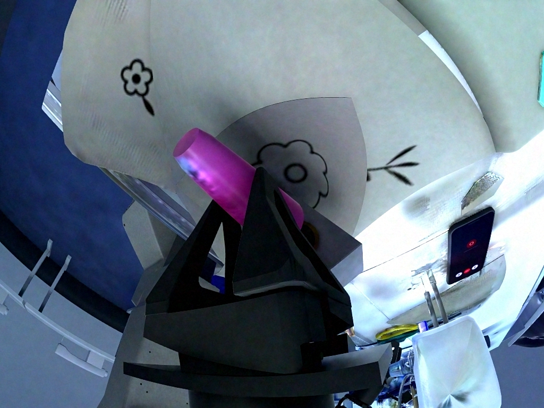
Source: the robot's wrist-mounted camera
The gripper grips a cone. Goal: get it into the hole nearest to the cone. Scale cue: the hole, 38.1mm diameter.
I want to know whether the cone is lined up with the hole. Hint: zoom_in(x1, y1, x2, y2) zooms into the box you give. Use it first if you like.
zoom_in(150, 80, 390, 320)
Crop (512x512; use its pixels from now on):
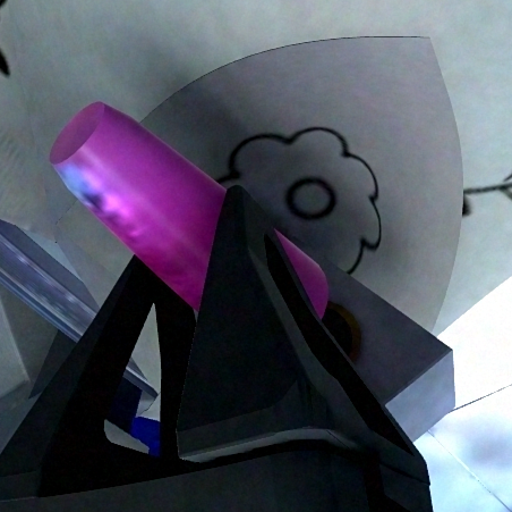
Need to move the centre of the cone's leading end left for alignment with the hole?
No
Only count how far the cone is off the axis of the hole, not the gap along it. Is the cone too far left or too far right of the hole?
left
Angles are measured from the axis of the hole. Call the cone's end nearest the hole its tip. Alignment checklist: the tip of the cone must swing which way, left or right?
left
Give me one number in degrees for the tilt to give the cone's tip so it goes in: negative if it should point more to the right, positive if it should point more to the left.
+17°
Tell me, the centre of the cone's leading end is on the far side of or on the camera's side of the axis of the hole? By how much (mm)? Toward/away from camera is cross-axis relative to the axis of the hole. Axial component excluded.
Far side, 3.0 mm
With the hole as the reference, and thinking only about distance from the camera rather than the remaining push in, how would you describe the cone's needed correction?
Closer to the camera
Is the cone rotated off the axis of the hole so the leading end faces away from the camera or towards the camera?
Away
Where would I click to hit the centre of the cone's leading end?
(275,304)
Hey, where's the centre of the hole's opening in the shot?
(296,346)
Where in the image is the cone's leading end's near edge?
(297,347)
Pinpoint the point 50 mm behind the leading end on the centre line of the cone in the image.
(175,218)
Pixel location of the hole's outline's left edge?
(243,367)
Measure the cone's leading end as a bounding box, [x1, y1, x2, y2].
[228, 254, 328, 358]
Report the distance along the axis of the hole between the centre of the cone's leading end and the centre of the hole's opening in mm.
18.0 mm
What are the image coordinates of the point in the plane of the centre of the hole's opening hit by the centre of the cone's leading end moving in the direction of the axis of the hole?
(291,341)
